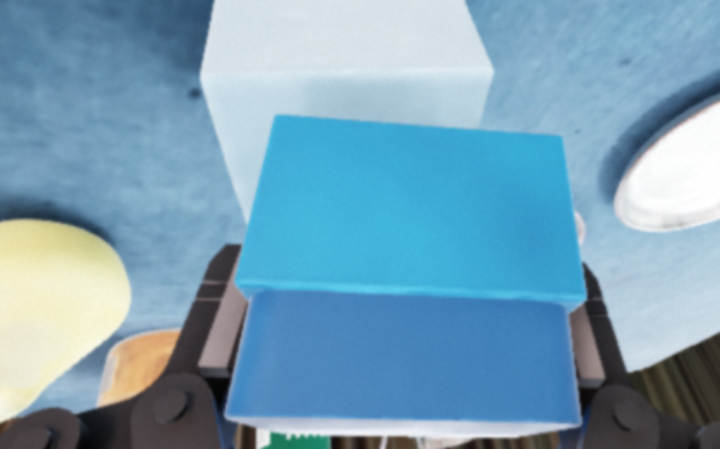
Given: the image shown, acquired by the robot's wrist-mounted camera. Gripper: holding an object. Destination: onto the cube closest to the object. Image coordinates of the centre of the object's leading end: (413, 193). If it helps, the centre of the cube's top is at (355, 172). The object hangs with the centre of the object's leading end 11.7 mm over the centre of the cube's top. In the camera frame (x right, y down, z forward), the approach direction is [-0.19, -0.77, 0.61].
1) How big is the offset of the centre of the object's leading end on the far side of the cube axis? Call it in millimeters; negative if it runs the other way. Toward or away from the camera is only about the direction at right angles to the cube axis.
-2
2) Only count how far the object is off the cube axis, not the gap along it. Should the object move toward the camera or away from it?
away
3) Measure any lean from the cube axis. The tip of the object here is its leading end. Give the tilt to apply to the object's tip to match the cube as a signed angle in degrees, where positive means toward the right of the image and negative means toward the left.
-12°
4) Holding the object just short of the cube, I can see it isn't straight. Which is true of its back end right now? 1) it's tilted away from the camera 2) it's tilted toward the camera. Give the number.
1
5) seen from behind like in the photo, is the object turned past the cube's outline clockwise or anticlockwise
anticlockwise
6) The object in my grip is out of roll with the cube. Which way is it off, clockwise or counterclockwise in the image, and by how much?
Counterclockwise, by 2°.
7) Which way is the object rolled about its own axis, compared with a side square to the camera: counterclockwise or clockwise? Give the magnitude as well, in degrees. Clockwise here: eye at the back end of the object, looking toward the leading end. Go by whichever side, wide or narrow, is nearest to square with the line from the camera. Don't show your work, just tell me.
Clockwise, 3°
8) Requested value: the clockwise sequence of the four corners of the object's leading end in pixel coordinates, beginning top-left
(272, 112), (565, 135), (502, 243), (308, 233)
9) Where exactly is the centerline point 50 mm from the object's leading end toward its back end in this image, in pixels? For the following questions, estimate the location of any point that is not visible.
(403, 401)
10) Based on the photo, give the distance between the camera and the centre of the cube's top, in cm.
13.8 cm
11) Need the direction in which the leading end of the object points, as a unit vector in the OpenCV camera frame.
[0.01, -0.85, 0.53]
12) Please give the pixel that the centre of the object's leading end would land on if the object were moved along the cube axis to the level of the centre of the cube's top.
(406, 159)
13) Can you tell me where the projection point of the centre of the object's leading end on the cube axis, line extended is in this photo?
(359, 206)
